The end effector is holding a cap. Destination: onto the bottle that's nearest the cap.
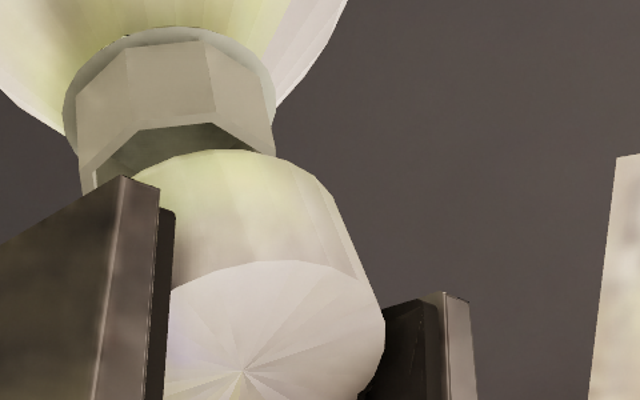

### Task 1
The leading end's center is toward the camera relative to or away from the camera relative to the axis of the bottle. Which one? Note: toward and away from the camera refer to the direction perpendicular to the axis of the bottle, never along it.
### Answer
toward
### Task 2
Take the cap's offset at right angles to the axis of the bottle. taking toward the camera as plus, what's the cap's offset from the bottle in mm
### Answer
+5.3 mm
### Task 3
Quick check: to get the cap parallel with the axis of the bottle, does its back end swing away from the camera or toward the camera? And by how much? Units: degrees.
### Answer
1° away
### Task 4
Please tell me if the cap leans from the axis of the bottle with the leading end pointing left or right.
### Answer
left
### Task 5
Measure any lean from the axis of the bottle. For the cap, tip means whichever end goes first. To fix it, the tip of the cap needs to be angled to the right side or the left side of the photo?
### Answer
It needs to be angled to the right side.
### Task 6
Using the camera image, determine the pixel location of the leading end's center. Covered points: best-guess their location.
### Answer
[199, 248]
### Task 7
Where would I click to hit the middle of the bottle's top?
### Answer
[178, 189]
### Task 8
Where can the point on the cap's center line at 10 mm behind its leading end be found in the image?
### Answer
[224, 320]
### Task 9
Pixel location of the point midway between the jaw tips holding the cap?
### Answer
[232, 286]
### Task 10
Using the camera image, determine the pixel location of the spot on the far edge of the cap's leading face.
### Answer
[212, 337]
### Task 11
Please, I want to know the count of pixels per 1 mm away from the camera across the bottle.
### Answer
6.3
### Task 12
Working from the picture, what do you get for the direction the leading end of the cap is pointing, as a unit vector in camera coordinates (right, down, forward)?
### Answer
[-0.25, -0.57, 0.78]
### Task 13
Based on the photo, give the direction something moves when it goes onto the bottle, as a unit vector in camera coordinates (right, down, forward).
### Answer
[-0.12, -0.62, 0.78]
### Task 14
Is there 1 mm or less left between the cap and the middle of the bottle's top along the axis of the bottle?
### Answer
no
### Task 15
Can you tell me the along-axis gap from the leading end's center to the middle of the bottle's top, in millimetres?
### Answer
14.1
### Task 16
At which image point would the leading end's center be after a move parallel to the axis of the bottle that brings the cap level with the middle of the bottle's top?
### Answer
[185, 153]
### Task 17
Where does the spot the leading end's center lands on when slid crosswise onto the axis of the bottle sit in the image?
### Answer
[191, 284]
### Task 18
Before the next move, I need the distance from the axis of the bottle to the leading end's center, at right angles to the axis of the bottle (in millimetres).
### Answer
5.5
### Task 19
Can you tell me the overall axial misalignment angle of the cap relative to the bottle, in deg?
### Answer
8
